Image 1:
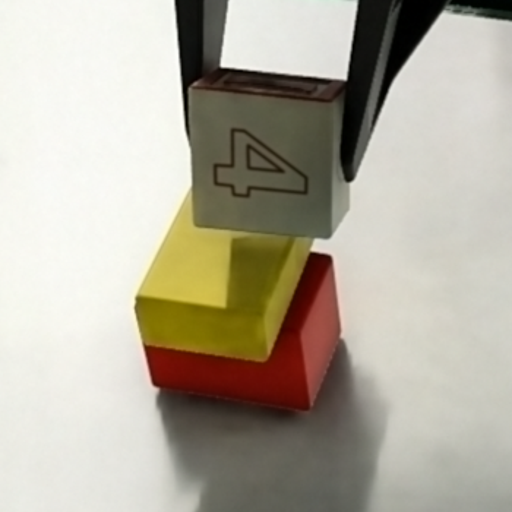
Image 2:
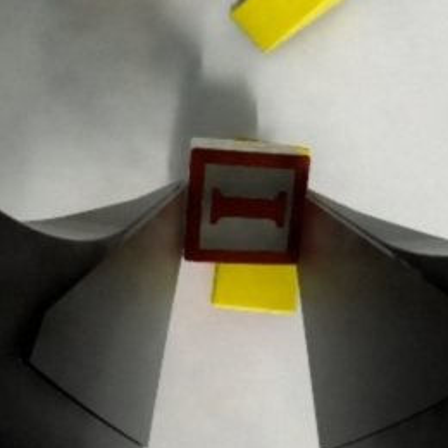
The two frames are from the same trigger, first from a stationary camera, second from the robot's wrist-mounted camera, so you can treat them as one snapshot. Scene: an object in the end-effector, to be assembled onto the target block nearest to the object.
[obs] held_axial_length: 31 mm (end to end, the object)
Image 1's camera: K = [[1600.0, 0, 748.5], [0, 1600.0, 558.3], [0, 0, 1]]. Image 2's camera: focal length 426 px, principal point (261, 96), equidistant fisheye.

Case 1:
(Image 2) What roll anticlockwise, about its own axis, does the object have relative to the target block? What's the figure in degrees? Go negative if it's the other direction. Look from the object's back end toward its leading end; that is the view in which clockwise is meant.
5
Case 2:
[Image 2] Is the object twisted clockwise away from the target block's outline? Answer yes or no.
No
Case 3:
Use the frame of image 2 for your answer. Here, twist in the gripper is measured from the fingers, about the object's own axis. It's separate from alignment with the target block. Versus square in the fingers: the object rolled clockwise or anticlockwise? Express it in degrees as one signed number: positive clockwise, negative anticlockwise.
1
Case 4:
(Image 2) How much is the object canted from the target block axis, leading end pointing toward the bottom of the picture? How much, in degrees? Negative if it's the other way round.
-23
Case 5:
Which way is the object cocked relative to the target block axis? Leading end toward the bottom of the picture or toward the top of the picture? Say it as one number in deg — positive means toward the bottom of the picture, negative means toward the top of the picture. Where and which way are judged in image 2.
-23
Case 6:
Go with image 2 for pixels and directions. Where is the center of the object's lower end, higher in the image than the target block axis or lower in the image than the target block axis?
higher
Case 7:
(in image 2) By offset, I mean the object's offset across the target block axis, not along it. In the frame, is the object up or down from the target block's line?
It's up from the line in the frame.
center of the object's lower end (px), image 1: (274, 219)
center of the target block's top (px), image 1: (234, 225)
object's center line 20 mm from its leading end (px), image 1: (273, 130)
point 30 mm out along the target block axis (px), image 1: (222, 115)
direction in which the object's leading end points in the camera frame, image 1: [-0.12, 0.90, 0.41]
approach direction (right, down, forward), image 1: [-0.15, 0.67, 0.73]
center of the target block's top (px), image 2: (264, 224)
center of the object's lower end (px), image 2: (235, 186)
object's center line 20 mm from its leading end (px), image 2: (242, 202)
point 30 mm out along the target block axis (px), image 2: (284, 213)
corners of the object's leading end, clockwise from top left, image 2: (191, 136), (285, 144), (277, 232), (184, 227)
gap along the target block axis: 10.9 mm
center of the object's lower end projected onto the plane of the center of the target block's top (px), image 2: (231, 192)
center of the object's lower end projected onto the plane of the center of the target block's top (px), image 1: (277, 257)
